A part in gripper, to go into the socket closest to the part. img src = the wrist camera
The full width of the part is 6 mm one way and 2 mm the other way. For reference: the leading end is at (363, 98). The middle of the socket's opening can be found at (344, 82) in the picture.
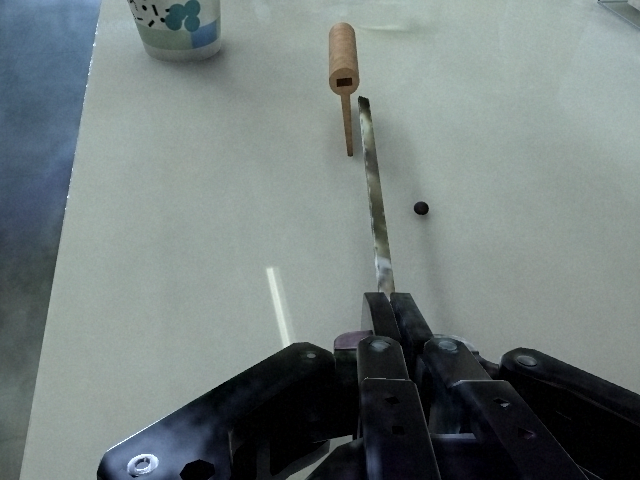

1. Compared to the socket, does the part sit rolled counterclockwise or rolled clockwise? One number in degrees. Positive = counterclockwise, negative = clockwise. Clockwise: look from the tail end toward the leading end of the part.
-26
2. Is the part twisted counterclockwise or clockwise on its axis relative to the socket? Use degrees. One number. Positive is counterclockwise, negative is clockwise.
-26
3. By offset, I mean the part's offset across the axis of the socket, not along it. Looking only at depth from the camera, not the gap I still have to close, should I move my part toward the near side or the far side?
Toward the near side.
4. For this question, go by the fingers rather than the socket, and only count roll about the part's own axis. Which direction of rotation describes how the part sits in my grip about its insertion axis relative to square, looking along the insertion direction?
Clockwise
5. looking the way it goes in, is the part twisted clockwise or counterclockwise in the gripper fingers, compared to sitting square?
clockwise
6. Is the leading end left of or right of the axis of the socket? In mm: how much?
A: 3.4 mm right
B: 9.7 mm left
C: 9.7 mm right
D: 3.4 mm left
C
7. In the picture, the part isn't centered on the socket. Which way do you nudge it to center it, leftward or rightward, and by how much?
Leftward, 9.7 mm
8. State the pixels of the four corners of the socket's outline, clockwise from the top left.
(335, 79), (351, 77), (352, 85), (336, 87)
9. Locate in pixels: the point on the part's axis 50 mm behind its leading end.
(369, 153)
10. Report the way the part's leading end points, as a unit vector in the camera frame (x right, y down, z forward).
[0.00, -0.72, 0.69]
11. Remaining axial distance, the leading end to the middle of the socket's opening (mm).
7.3 mm
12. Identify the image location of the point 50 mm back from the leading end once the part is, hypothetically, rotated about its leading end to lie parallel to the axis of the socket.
(368, 153)
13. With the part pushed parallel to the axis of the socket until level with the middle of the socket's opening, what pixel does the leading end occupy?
(362, 92)
